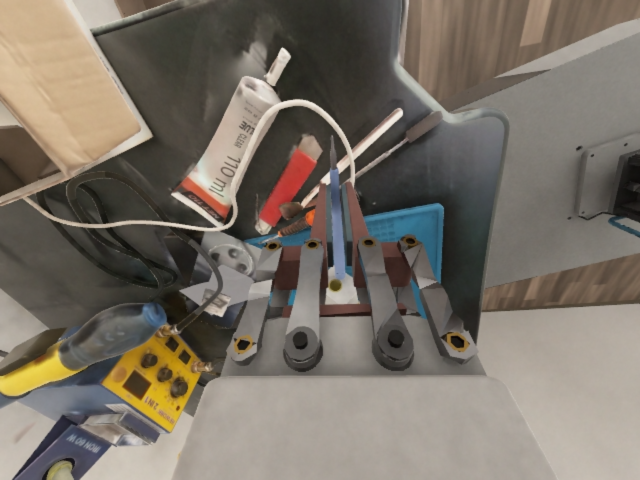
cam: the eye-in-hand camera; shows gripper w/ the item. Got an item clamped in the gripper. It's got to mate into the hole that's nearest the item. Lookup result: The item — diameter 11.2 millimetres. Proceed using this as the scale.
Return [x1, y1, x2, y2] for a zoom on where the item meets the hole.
[300, 220, 400, 320]
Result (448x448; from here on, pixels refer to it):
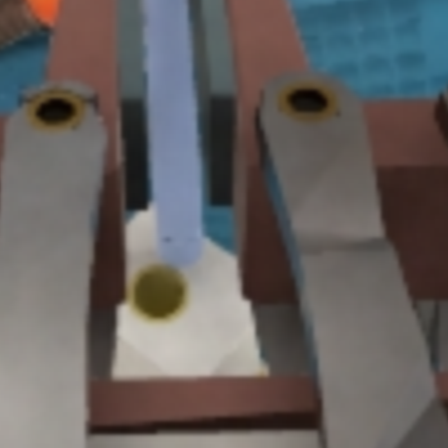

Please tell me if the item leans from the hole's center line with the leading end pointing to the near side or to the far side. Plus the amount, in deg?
near side, 8 degrees

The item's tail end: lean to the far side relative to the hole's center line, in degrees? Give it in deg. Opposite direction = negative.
8

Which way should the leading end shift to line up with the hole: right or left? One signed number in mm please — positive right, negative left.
-6.4

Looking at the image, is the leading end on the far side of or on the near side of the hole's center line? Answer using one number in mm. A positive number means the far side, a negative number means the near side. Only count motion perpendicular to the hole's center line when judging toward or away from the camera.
8.1

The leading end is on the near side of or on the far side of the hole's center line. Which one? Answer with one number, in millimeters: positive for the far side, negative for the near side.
8.1

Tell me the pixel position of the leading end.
(180, 250)

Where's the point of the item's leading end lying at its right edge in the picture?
(203, 248)

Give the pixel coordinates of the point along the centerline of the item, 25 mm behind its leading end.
(176, 186)

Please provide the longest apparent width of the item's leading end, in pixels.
47 px

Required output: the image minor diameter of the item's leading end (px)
39 px

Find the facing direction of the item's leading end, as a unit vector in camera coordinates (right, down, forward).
[0.10, 0.67, 0.74]

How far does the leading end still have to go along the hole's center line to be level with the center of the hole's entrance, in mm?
Hard to tell from this far: about 0 to 13 mm. A closer look would help.

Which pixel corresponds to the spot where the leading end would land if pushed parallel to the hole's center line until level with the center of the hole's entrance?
(181, 258)
